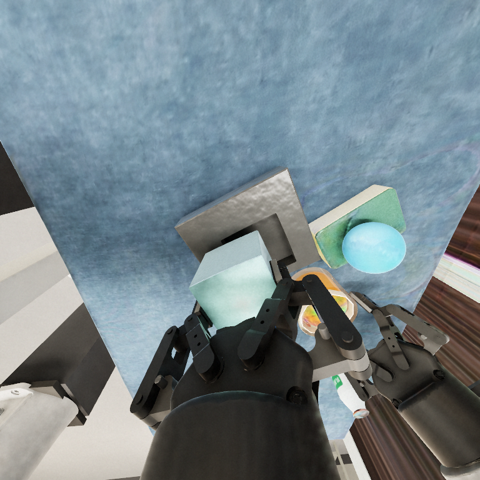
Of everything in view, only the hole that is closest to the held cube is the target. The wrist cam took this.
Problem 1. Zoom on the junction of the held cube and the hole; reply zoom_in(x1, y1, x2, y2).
zoom_in(140, 170, 340, 370)
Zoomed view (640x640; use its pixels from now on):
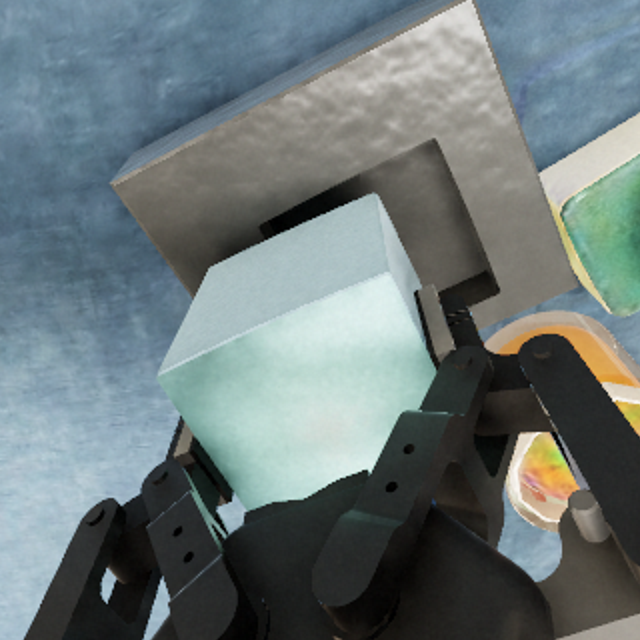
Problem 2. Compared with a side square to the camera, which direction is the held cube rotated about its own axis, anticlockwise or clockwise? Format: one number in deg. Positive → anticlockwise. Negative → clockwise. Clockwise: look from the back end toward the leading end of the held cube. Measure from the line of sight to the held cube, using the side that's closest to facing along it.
27
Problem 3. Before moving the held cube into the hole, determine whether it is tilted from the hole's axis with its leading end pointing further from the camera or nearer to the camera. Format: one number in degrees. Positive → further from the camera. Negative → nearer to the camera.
4
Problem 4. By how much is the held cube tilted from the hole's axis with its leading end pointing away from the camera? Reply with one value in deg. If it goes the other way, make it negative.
4
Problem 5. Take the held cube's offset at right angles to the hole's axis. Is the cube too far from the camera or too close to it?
Too far from the camera, by 7 mm.
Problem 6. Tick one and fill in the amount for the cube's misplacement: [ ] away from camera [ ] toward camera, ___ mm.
Away from camera, 7 mm
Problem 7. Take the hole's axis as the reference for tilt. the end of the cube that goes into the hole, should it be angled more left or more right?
left
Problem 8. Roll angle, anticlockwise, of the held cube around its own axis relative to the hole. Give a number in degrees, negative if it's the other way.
-1
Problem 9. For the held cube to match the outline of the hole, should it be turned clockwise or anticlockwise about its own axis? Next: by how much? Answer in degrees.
1° anticlockwise
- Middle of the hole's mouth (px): (384, 259)
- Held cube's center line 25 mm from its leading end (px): (330, 339)
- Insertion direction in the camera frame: [-0.06, -0.42, 0.91]
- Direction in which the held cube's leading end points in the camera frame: [0.03, -0.37, 0.93]
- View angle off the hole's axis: 30°
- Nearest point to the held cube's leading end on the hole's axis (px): (390, 275)
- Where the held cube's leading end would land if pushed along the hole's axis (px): (328, 287)
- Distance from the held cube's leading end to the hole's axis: 2.6 cm
